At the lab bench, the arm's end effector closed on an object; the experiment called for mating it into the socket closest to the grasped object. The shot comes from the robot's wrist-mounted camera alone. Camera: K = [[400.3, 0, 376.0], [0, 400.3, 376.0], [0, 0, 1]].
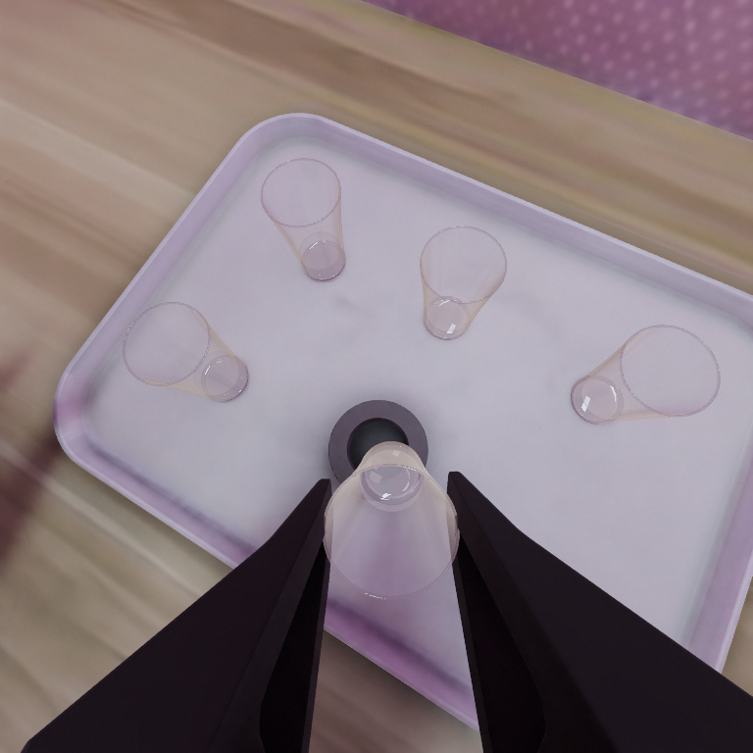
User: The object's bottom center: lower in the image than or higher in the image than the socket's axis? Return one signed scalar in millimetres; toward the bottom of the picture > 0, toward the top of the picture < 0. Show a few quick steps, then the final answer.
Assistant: Bottom at (391, 471), socket at (377, 448)
Gap along the axis ≈ 9.2 mm
Pushed straight in, it lands at (391, 472)
Its miss has a component of 23.6 px toward the bottom of the picture
Scale that way ≈ 2.53 px/mm
Offset = 23.6 / 2.53 = 9.3 mm
Answer: +9.3

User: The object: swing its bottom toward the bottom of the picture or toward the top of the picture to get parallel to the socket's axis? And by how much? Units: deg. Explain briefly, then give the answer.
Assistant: Bottom at (391, 471)
50 mm back along its center line: (389, 524)
If it were straight, that would be at (388, 467)
The difference has a component of 58.0 px toward the bottom of the picture
At about 4.1 px/mm, that's 58.0 / 4.1 = 14.1 mm
Its back end leans asin(14.1 / 50) = 16° that way, so its bottom points toward the top of the picture
Answer: down, 16°

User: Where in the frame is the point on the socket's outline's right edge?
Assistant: (409, 448)

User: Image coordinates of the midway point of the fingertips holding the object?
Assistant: (388, 492)

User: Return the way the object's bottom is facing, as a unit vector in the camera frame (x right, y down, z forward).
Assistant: [0.05, -0.03, 1.00]
